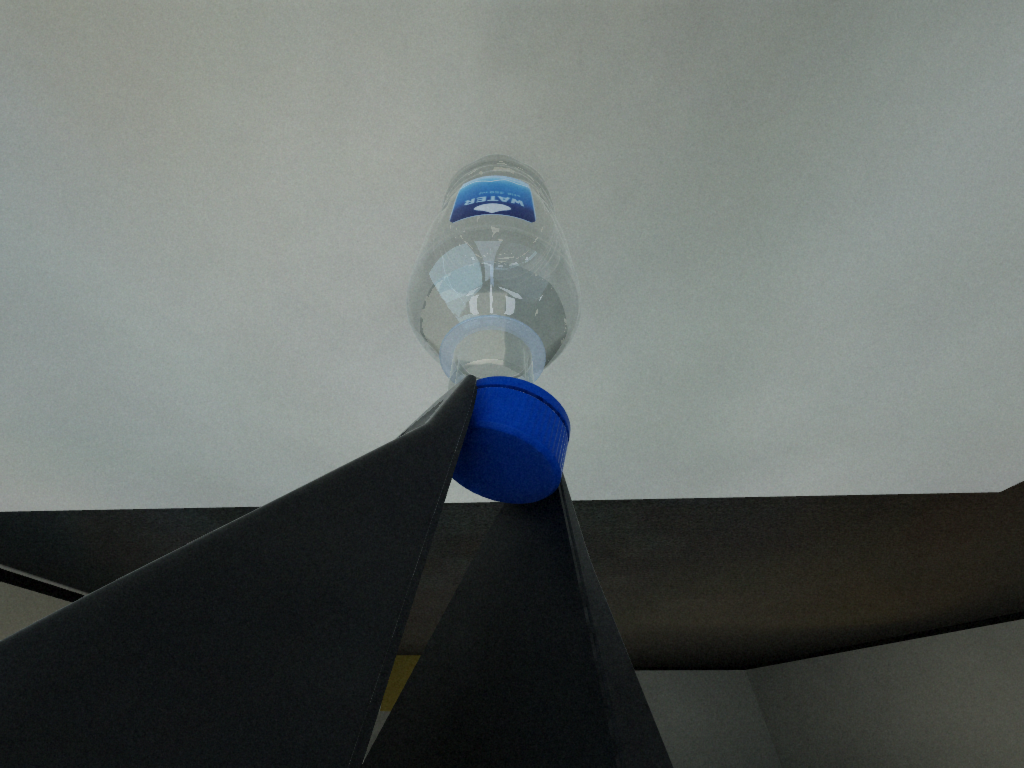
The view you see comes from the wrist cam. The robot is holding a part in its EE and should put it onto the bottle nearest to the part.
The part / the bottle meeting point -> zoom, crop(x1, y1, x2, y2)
crop(450, 250, 700, 500)
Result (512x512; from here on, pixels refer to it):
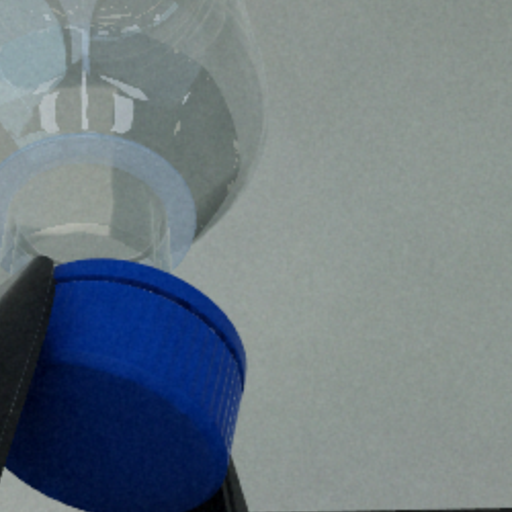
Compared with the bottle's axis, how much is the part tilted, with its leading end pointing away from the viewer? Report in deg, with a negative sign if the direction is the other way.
3.6
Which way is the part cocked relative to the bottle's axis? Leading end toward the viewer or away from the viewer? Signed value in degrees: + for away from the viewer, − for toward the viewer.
3.6
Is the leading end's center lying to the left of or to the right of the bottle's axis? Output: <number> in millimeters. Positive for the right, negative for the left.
6
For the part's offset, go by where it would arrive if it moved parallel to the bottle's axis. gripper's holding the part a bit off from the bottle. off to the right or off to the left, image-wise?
to the right
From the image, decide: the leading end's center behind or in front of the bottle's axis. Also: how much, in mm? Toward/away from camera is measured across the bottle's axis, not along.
1 mm behind
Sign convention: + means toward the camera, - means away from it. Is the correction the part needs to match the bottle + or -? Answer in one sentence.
The correction is +.
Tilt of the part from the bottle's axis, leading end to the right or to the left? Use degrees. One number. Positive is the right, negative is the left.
15.2
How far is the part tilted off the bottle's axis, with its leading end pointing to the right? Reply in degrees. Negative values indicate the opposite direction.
15.2
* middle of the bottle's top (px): (85, 289)
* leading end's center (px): (126, 350)
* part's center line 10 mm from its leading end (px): (105, 412)
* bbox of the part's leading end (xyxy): [14, 256, 247, 426]
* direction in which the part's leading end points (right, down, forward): [0.25, -0.64, 0.73]
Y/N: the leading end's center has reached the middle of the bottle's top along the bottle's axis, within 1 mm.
no
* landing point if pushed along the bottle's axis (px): (126, 294)
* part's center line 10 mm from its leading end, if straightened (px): (127, 418)
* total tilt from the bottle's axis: 15.6°
